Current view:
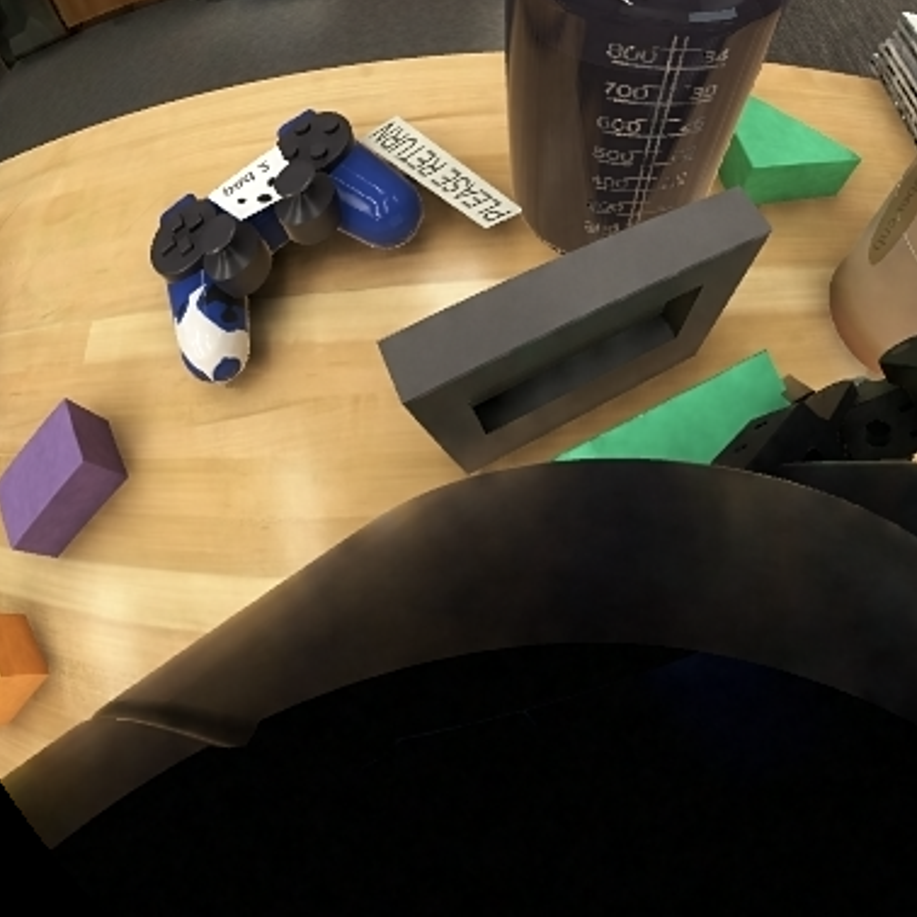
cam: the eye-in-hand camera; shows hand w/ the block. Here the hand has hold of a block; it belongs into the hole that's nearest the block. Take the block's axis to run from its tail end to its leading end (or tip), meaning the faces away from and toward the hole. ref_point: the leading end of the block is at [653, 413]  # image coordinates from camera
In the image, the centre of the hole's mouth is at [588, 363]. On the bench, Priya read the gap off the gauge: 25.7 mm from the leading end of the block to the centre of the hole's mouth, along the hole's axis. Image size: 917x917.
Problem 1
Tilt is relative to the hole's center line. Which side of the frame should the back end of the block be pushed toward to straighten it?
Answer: Right
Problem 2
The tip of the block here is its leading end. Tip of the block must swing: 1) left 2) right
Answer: 1
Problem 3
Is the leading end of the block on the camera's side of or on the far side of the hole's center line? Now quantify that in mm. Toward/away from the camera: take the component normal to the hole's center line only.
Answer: Unclear from this view: probably between 14 mm to the camera's side and 3 mm to the camera's side. A closer look or another angle would help.
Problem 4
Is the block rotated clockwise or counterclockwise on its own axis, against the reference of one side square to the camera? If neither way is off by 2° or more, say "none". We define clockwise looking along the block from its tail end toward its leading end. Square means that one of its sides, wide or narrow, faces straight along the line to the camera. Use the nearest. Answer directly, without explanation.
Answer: Counterclockwise
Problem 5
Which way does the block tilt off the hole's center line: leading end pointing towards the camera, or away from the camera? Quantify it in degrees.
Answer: Towards, 4°
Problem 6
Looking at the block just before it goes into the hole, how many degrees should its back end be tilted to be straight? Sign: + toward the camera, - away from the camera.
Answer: +4°
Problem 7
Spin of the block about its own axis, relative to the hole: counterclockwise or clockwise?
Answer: Counterclockwise
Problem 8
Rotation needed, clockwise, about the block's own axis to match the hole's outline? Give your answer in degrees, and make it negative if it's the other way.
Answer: 25
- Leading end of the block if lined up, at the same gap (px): [629, 432]
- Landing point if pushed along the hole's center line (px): [609, 341]
